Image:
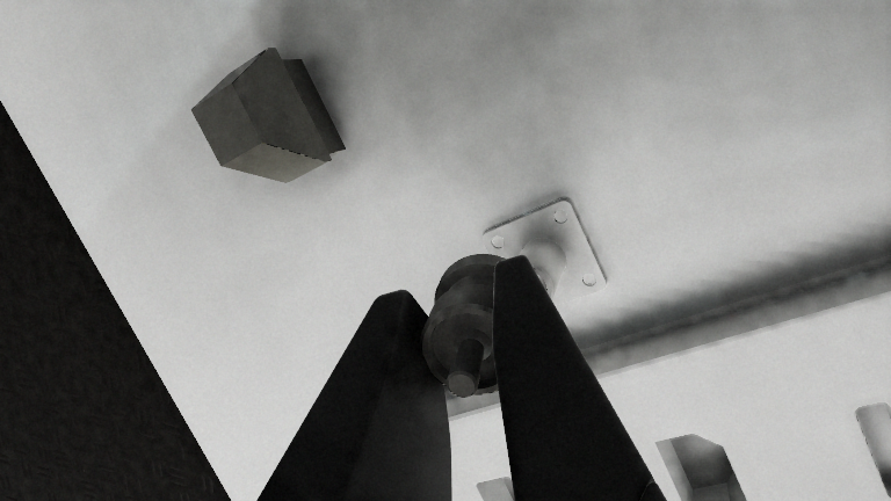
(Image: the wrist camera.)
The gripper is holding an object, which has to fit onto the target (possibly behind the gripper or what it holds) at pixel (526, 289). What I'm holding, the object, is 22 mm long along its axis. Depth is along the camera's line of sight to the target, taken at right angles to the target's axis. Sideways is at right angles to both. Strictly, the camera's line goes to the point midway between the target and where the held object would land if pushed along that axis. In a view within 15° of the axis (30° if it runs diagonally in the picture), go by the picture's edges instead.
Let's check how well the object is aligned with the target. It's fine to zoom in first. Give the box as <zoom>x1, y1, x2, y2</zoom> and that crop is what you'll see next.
<zoom>420, 170, 660, 410</zoom>
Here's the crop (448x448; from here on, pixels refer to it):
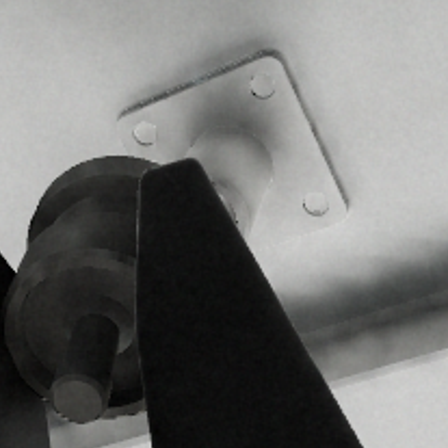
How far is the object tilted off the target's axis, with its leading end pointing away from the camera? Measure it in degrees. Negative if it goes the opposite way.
-1
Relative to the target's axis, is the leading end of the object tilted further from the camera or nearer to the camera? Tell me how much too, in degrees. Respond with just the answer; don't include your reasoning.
Nearer, 1°
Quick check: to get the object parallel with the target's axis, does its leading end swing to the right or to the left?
Right
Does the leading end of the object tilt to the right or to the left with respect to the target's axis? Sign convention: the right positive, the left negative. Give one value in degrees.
-9
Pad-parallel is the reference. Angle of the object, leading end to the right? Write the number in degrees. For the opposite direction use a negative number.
0
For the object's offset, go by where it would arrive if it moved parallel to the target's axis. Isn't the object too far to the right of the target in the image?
No
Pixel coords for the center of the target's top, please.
[199, 222]
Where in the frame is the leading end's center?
[123, 237]
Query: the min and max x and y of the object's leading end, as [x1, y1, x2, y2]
[33, 152, 216, 317]
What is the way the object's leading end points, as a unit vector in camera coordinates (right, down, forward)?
[0.19, -0.38, 0.90]
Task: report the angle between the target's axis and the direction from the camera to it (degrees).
23°
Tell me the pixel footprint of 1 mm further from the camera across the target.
10.9
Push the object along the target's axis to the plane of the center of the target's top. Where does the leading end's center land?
[145, 206]
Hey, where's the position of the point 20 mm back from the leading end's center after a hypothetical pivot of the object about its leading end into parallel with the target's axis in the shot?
[45, 350]
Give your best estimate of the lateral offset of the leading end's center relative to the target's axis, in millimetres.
5 mm
